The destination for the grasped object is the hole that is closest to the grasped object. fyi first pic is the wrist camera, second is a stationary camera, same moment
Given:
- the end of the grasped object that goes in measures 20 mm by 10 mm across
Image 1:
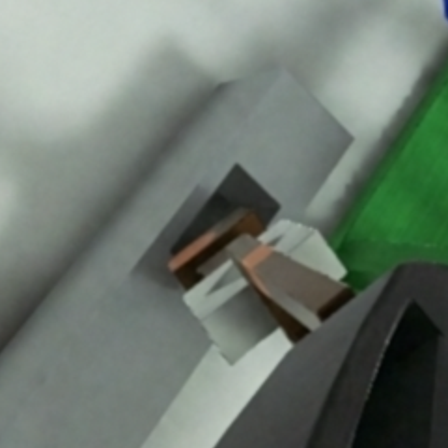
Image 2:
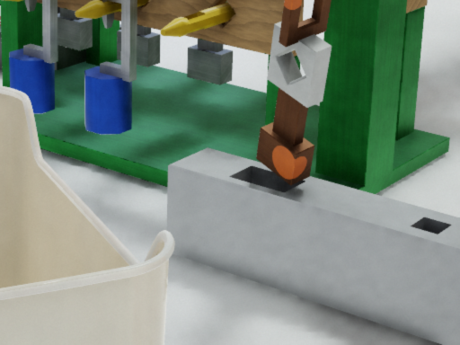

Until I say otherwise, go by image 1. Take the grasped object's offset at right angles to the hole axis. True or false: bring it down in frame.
False
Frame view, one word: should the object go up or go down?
up
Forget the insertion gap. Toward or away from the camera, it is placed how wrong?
Too much toward the camera
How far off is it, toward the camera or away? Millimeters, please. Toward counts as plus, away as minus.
+5.0 mm
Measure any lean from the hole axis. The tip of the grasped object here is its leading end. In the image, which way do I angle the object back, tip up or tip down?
Tip down
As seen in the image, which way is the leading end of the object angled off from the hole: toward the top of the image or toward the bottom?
top
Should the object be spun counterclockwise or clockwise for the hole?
Counterclockwise
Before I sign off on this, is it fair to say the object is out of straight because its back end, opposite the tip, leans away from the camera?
No
